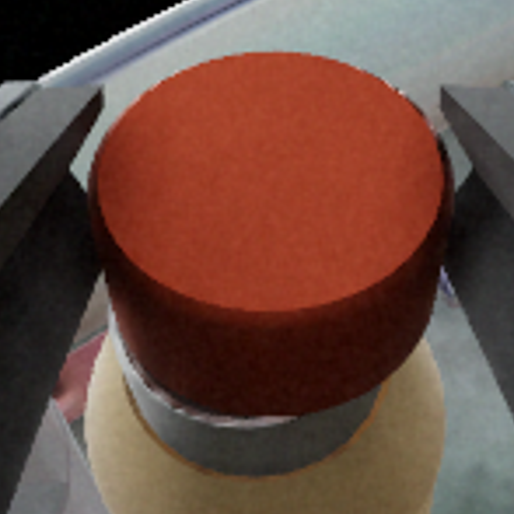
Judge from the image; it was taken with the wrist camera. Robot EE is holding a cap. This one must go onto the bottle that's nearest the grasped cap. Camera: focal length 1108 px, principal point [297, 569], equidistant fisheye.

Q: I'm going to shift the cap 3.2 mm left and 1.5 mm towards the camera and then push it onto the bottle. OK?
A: No. Swing the cap's tail end 7.9° towards the camera, pivoting on its lower end. Then make that move, and push it straight on.
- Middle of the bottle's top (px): [249, 298]
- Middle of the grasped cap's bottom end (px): [272, 273]
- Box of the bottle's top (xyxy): [106, 176, 393, 433]
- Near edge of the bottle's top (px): [261, 434]
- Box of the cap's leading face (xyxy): [110, 151, 435, 416]
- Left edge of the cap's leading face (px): [109, 287]
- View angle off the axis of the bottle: 25.7°
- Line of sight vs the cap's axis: 34.9°
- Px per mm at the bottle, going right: 8.1
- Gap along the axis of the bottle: 3.4 mm
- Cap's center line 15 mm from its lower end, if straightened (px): [268, 212]
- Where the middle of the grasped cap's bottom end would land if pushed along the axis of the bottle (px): [273, 285]
